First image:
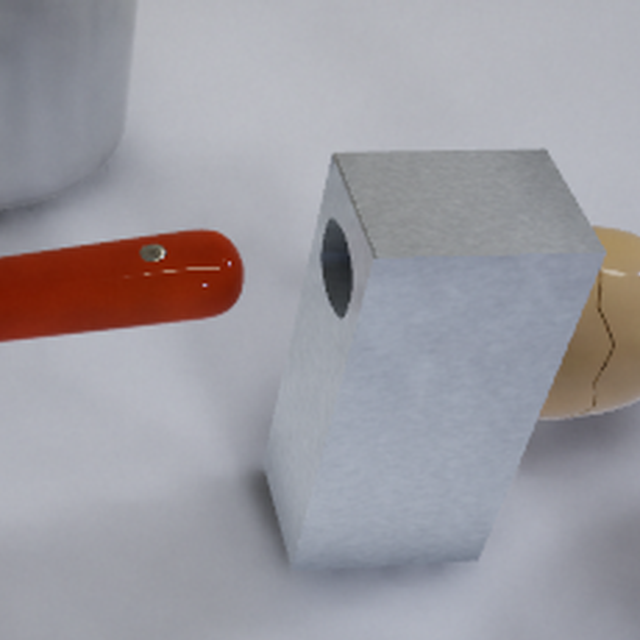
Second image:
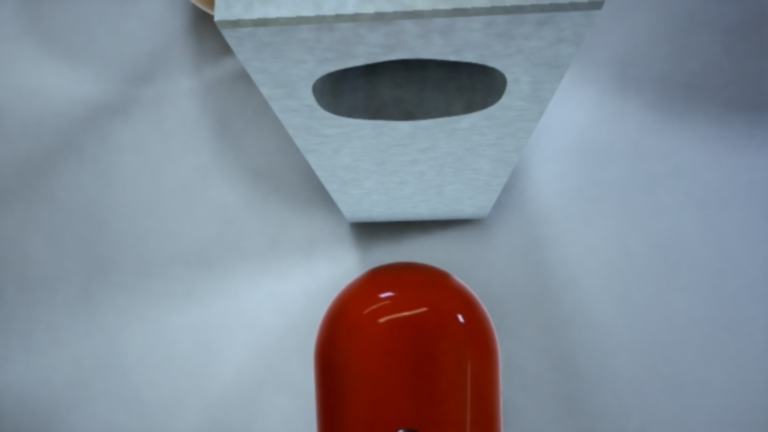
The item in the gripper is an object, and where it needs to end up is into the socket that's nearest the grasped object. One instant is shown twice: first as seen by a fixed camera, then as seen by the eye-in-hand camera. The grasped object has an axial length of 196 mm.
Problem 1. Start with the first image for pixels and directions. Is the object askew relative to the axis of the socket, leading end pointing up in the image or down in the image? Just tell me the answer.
Up
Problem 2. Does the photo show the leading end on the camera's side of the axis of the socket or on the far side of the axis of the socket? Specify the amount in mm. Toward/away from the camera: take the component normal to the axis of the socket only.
1.0 mm to the far side
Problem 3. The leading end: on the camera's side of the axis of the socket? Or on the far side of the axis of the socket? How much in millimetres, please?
1.0 mm to the far side
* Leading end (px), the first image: (243, 268)
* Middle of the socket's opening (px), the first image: (336, 268)
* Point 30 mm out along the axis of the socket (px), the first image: (177, 272)
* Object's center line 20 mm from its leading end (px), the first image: (136, 282)
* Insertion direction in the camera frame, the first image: [0.99, -0.04, 0.13]
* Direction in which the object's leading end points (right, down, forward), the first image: [0.99, -0.14, 0.05]
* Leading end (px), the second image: (402, 261)
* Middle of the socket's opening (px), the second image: (409, 94)
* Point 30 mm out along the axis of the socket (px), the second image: (417, 394)
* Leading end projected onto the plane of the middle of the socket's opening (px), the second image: (398, 95)
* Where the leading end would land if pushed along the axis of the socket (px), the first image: (334, 265)
